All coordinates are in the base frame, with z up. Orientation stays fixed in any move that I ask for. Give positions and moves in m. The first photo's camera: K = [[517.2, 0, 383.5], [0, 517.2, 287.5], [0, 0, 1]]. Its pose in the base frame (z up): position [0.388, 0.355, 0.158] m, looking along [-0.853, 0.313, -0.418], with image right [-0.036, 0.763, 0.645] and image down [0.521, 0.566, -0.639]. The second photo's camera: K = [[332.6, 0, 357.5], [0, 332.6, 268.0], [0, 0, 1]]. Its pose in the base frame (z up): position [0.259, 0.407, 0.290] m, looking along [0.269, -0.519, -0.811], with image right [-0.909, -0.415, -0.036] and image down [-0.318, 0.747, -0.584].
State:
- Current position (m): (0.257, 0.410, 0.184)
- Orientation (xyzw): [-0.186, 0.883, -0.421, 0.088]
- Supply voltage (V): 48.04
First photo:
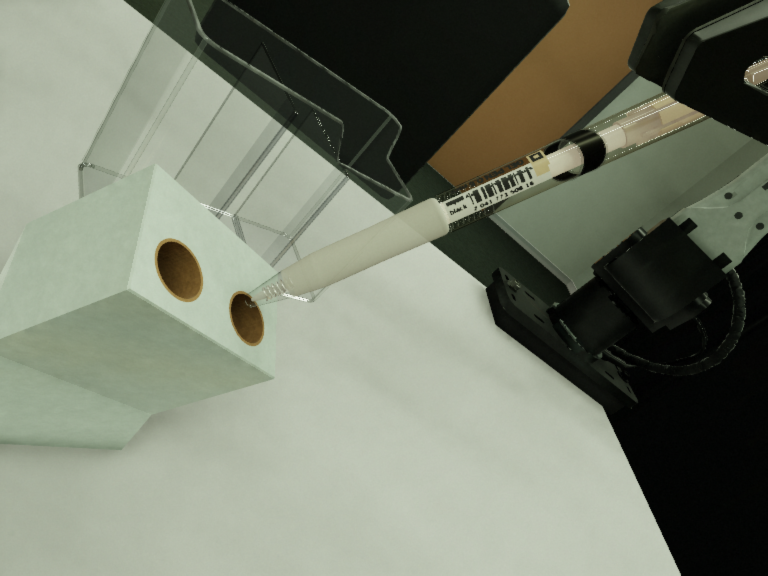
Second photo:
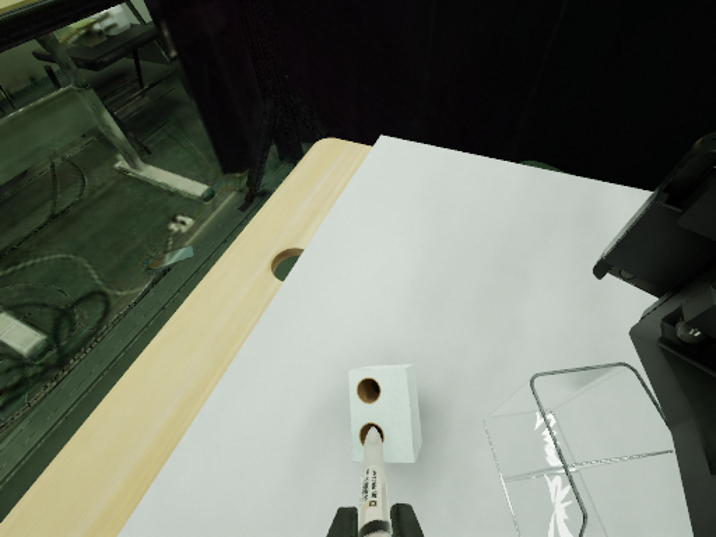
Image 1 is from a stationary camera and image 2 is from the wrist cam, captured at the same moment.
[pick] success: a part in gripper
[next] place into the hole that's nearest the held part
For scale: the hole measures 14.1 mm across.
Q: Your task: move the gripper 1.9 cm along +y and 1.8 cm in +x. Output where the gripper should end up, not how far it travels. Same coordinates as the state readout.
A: (0.275, 0.429, 0.184)
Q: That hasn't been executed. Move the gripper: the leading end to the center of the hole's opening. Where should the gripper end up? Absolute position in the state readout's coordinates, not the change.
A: (0.257, 0.413, 0.179)
